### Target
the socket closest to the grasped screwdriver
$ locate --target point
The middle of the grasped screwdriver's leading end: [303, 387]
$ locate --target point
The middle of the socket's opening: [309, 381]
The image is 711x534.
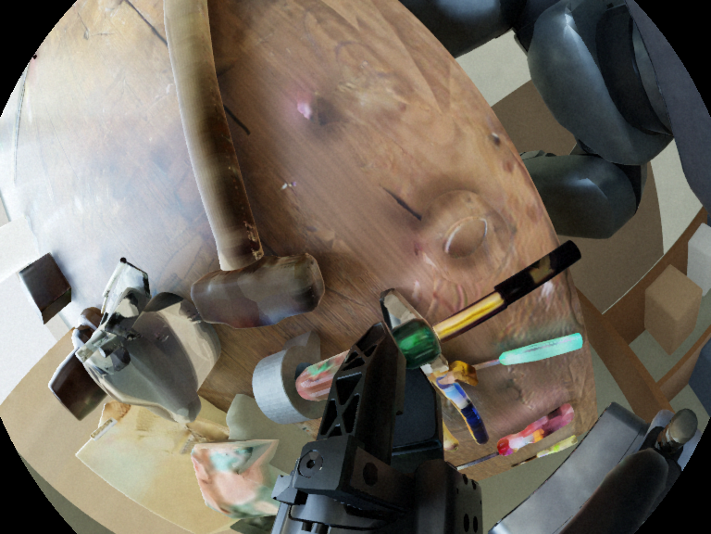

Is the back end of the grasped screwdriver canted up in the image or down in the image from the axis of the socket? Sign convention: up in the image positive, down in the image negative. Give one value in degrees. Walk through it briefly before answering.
Leading end at [303, 387]
50 mm back along its center line: [375, 359]
If it were straight, that would be at [376, 365]
The difference has a component of 4.9 px up in the image
At about 1.89 px/mm, that's 4.9 / 1.89 = 2.6 mm
Its back end leans asin(2.6 / 50) = 3° that way, so its leading end points down in the image
Answer: 3
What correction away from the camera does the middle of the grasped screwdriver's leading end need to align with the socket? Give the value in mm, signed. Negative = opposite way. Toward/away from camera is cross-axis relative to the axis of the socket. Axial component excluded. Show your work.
Leading end at [303, 387], socket at [309, 381]
Gap along the axis ≈ 4.2 mm
Pushed straight in, it lands at [298, 389]
Its miss has a component of 12.7 px closer to the camera
Scale that way ≈ 0.98 px/mm
Offset = 12.7 / 0.98 = 13.0 mm
Answer: 13.0
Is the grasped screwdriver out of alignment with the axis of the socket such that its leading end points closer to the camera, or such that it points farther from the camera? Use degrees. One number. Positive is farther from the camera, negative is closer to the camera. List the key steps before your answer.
If it were straight, the grasped screwdriver would be seen about 51° from end-on
It's seen about 53° from end-on
Its back end leans 53 - 51 = 2° farther from the camera, so its leading end points closer to the camera
Answer: -2
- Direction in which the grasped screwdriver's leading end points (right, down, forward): [-0.83, 0.48, 0.27]
